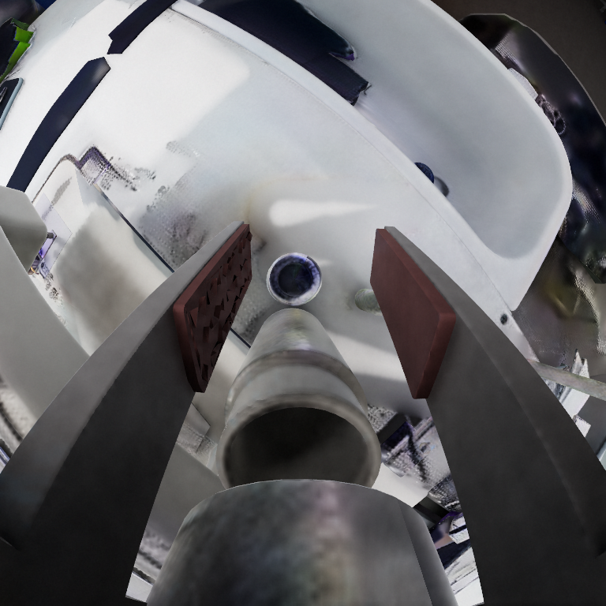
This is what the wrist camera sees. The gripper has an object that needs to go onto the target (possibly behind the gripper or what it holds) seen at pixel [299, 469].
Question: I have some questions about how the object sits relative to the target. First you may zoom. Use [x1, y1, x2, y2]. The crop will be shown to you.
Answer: [140, 256, 490, 606]
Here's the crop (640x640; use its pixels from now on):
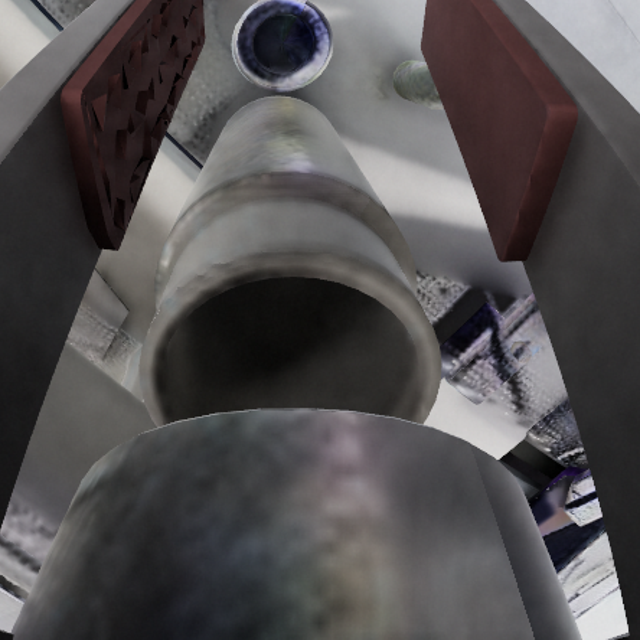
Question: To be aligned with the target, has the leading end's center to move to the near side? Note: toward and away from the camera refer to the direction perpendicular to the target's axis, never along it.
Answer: Yes
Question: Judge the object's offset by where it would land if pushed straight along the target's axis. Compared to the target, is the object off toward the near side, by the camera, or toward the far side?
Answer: Toward the far side, 10 mm.
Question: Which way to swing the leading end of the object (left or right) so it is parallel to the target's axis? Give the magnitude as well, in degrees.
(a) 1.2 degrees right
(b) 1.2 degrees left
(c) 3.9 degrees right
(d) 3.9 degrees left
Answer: d
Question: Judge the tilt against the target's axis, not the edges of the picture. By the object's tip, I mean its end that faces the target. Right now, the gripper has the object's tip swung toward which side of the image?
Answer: Right
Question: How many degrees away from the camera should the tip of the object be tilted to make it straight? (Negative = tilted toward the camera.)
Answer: 1.8°
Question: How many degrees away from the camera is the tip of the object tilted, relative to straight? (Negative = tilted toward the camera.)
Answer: -1.8°
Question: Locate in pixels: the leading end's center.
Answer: (300, 559)
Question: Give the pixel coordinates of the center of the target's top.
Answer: (291, 390)
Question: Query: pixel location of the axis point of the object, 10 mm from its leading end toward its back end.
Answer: (299, 615)
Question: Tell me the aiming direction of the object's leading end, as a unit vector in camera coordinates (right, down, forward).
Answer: [0.02, -0.13, 0.99]
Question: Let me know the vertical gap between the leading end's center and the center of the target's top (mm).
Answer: 30 mm
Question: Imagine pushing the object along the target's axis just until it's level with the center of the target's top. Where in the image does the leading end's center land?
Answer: (292, 431)
